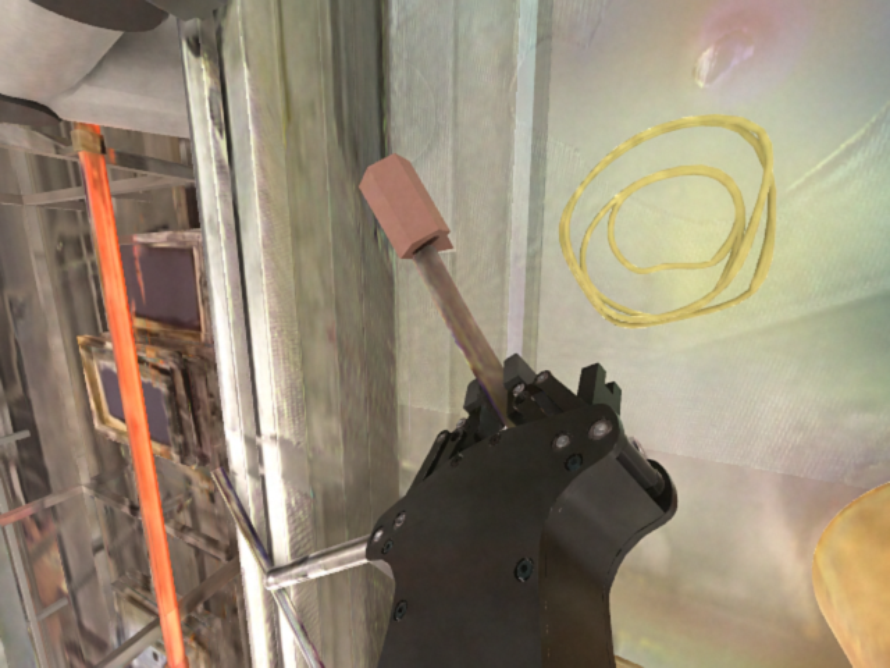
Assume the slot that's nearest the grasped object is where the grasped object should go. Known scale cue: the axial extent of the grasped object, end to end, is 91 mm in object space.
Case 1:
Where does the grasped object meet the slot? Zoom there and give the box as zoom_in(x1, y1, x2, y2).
zoom_in(350, 220, 500, 370)
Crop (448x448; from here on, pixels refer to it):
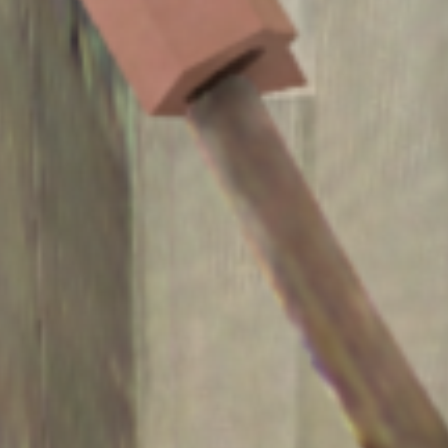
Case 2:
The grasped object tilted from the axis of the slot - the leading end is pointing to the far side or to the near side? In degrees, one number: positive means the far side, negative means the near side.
+9.6
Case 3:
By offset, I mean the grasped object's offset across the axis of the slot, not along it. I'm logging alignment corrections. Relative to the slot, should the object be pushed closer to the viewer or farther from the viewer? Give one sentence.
It should be pushed closer to the viewer.
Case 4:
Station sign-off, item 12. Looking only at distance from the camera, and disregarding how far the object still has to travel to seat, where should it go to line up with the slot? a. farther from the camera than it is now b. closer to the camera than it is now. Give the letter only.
b
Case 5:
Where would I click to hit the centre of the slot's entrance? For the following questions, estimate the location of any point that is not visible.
(224, 75)
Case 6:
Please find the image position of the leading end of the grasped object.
(213, 95)
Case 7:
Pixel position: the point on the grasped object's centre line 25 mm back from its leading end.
(289, 227)
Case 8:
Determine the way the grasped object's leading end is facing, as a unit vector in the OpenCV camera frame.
[-0.48, -0.85, 0.22]
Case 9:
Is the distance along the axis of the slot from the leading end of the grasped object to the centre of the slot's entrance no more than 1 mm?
Yes
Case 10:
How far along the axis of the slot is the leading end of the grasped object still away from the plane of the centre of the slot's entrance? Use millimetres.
0.6 mm
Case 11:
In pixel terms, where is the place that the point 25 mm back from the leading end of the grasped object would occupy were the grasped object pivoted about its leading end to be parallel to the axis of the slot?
(292, 232)
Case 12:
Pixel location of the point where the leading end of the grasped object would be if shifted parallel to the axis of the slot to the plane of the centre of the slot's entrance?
(211, 92)
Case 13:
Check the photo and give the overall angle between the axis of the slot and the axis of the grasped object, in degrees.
9.6
